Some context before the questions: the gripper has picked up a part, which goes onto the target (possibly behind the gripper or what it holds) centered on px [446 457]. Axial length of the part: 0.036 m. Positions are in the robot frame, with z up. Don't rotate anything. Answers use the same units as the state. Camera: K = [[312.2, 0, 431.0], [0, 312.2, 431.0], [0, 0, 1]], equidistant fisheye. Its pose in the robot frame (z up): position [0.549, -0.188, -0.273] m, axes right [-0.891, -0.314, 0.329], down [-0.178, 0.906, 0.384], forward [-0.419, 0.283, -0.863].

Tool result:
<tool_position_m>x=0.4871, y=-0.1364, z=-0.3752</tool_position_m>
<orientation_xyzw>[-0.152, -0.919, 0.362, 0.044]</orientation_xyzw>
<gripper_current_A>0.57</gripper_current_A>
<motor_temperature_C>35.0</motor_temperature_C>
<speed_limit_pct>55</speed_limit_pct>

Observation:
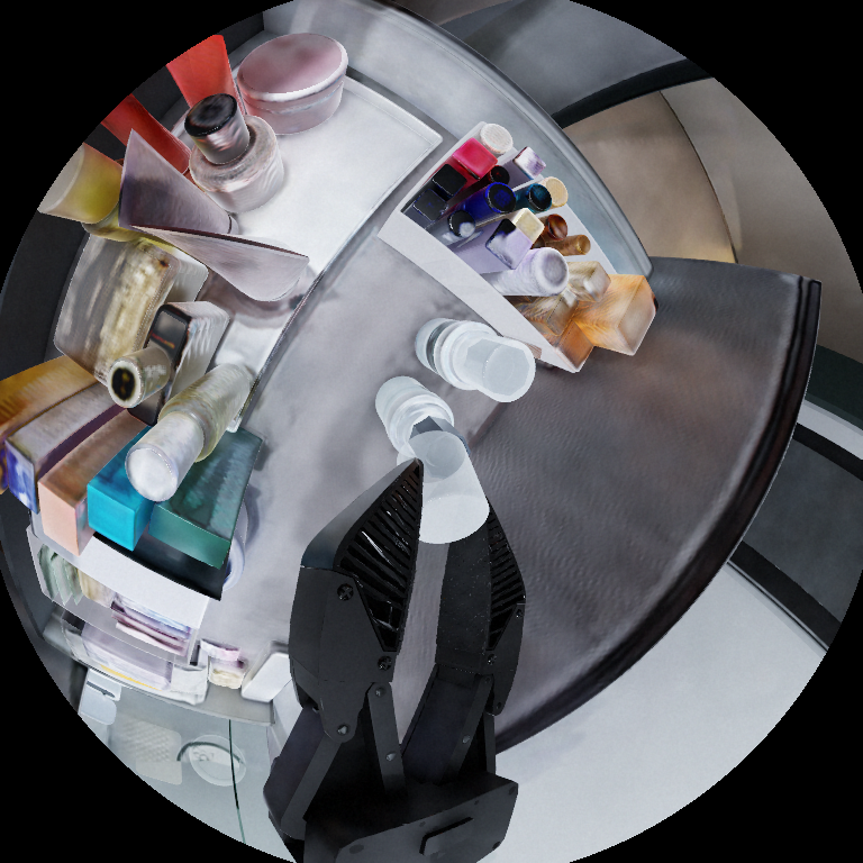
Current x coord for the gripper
0.4871

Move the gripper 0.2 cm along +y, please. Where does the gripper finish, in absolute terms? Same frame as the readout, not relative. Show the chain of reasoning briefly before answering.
Now at x=0.4871, y=-0.1364, z=-0.3752
Move by x=0.0000, y=0.0020, z=0.0000
x: 0.4871 + 0.0000 = 0.4871
y: -0.1364 + 0.0020 = -0.1344
z: -0.3752 + 0.0000 = -0.3752
Answer: x=0.4871, y=-0.1344, z=-0.3752

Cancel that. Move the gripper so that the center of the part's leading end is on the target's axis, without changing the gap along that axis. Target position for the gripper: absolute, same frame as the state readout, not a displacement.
x=0.4746, y=-0.1344, z=-0.3752
